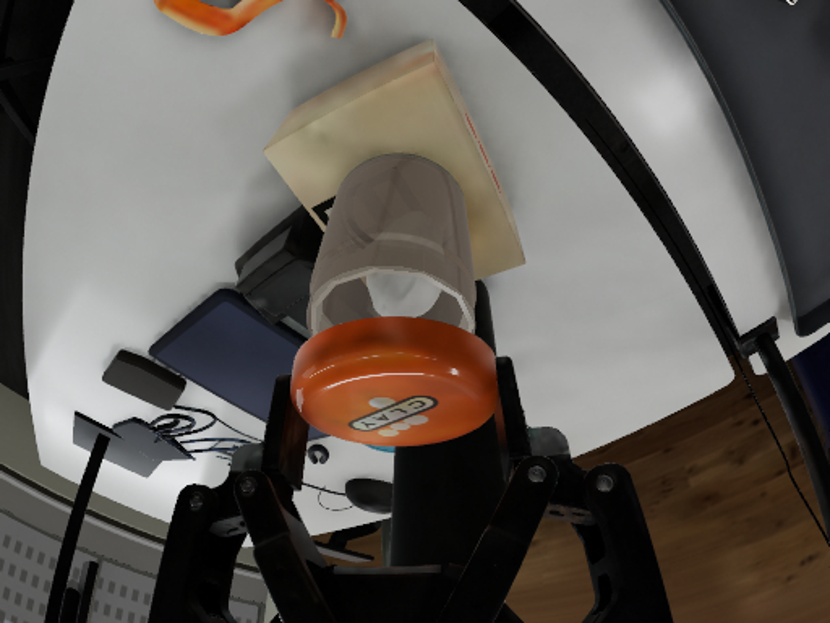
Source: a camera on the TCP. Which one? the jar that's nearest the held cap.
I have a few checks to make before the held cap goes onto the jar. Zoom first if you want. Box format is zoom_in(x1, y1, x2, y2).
zoom_in(230, 140, 590, 500)
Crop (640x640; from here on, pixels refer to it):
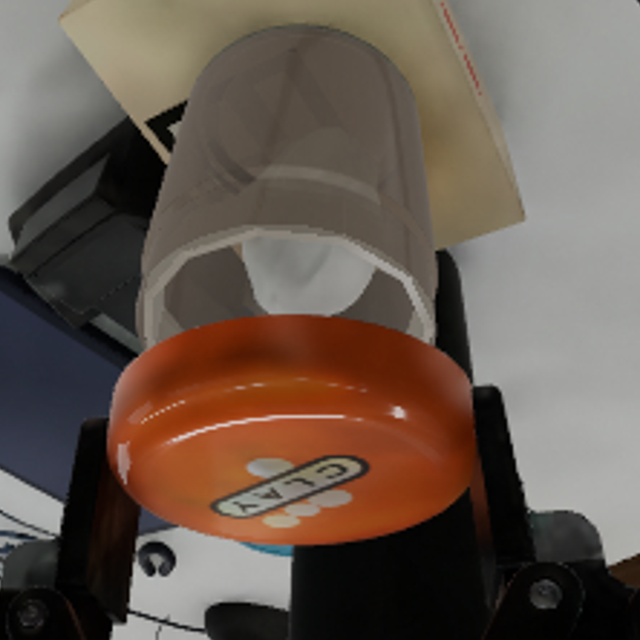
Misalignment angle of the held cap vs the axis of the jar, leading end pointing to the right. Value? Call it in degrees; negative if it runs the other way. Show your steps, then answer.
Leading end at (294,420)
10 mm back along its center line: (294,465)
If it were straight, that would be at (291,462)
The difference has a component of 2.5 px to the right
At about 5.19 px/mm, that's 2.5 / 5.19 = 0.5 mm
Its rear end leans asin(0.5 / 10) = 3° that way, so its leading end points to the left
=> -3
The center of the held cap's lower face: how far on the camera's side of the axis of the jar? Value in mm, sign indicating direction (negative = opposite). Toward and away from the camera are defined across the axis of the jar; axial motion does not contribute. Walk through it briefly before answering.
Leading end at (294,420), jar at (286,339)
Gap along the axis ≈ 23.4 mm
Pushed straight on, it lands at (299,332)
Its miss has a component of 8.7 px nearer to the camera
Scale that way ≈ 2.95 px/mm
Offset = 8.7 / 2.95 = 2.9 mm
=> +2.9
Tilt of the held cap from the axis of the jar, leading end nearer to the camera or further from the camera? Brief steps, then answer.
Leading end at (294,420)
10 mm back along its center line: (294,465)
If it were straight, that would be at (291,462)
The difference has a component of 2.6 px further from the camera
At about 2.66 px/mm, that's 2.6 / 2.66 = 1.0 mm
Its rear end leans asin(1.0 / 10) = 6° that way, so its leading end points nearer to the camera
=> Nearer
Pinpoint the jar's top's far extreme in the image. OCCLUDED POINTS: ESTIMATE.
(281,422)
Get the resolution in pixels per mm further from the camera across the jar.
2.9
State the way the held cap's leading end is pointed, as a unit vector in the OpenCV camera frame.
[-0.02, -0.79, 0.61]
